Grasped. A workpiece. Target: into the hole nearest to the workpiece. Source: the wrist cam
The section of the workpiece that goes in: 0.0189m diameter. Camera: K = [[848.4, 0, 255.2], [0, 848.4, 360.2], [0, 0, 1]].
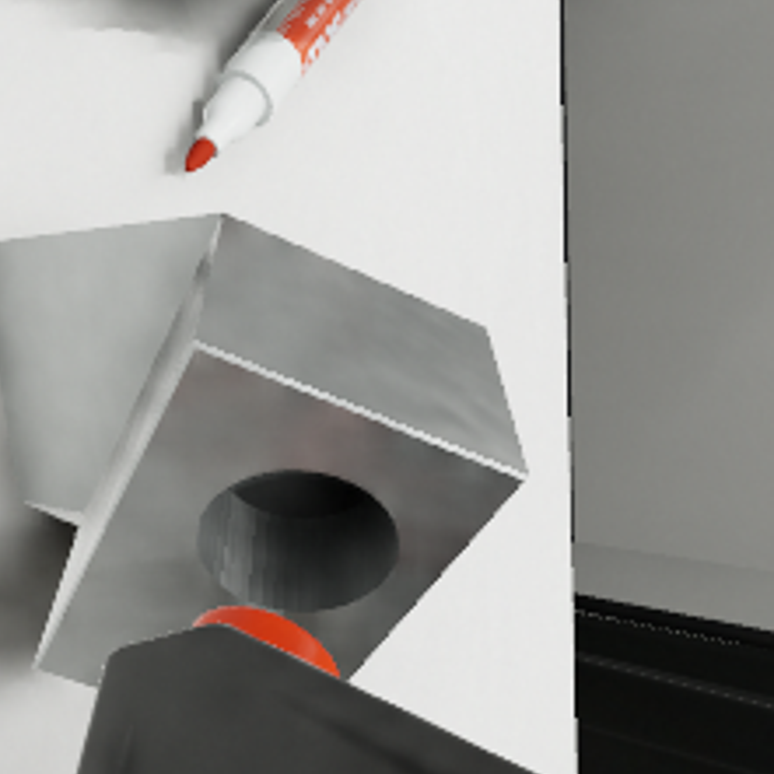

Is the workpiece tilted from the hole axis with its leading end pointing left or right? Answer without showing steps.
Right
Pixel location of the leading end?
(265, 661)
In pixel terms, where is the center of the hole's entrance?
(296, 546)
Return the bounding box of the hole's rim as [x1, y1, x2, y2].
[195, 470, 398, 612]
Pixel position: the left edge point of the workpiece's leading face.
(191, 636)
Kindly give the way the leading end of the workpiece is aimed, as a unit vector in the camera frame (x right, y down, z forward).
[0.36, -0.53, 0.77]
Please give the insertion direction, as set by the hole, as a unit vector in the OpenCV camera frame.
[0.07, -0.57, 0.82]
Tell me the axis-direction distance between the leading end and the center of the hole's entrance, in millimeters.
18 mm
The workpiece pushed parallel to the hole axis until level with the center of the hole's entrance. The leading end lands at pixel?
(273, 536)
